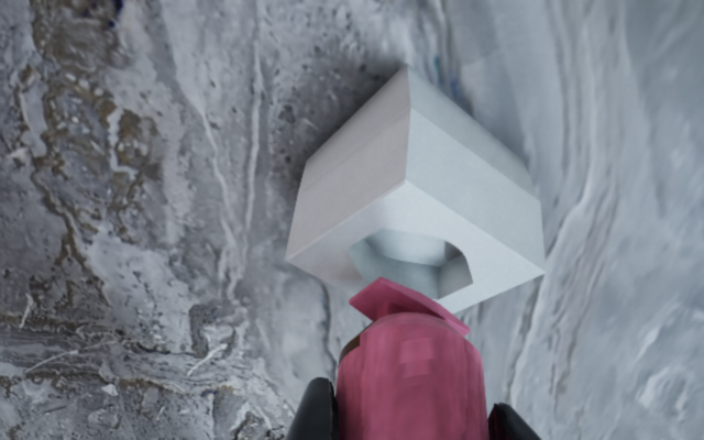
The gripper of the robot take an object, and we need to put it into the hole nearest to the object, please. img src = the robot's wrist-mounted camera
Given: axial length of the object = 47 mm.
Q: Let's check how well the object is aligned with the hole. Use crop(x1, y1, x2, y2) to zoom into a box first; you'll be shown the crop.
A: crop(140, 60, 520, 440)
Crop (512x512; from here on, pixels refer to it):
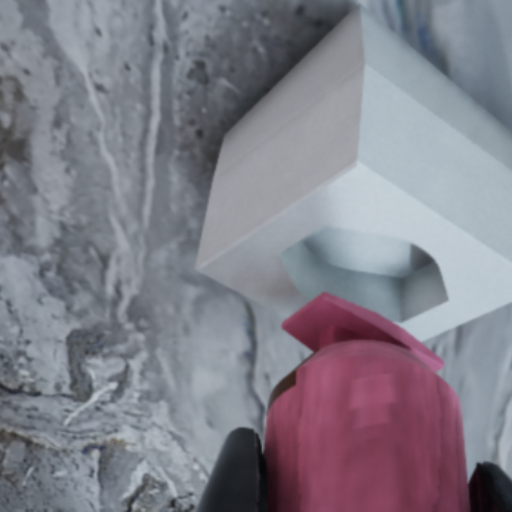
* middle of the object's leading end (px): [364, 337]
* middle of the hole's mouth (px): [365, 277]
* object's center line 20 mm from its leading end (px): [363, 432]
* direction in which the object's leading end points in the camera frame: [0.07, -0.71, 0.71]
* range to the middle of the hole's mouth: 17.4 cm
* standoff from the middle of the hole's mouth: 13.2 mm
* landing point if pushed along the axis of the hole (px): [368, 277]
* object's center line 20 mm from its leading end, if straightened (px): [357, 439]
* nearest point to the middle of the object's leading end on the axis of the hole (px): [361, 337]
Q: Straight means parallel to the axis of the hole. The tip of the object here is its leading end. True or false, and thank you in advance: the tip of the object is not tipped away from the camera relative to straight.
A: False
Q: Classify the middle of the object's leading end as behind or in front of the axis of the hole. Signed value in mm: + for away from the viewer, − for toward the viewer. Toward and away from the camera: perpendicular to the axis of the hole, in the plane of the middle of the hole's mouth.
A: -0.2
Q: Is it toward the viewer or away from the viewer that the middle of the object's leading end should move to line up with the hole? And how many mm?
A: 0.2 mm away
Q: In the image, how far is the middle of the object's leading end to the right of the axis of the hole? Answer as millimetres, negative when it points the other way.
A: +0.5
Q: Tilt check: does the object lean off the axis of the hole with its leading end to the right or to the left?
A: left
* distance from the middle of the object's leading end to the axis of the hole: 0.5 mm
